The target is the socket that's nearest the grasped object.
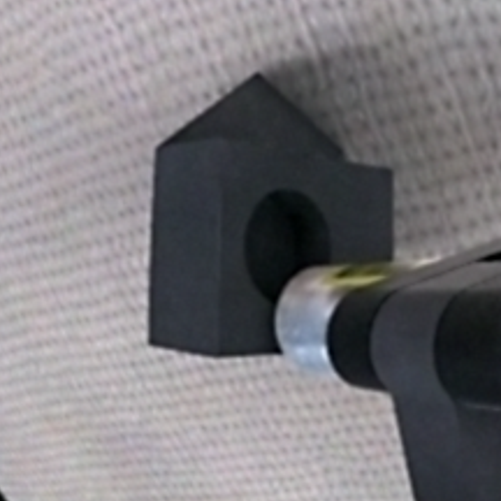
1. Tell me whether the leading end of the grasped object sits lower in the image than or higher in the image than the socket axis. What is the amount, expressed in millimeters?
25 mm lower
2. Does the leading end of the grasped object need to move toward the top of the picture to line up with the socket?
Yes
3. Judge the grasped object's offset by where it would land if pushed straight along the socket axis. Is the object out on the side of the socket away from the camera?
Yes
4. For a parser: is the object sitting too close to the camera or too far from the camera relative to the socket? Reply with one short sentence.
It is too far from the camera.
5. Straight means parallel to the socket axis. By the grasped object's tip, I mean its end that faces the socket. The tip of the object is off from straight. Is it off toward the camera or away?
away
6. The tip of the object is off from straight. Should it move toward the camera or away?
toward
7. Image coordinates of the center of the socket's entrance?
[289, 247]
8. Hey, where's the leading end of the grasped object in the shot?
[319, 321]
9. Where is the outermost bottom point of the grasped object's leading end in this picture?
[319, 375]
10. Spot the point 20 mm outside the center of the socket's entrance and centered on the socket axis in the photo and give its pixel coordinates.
[333, 246]
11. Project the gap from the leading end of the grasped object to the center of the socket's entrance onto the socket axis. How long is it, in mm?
5 mm
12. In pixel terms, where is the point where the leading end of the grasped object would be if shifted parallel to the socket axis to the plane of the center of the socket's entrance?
[309, 320]
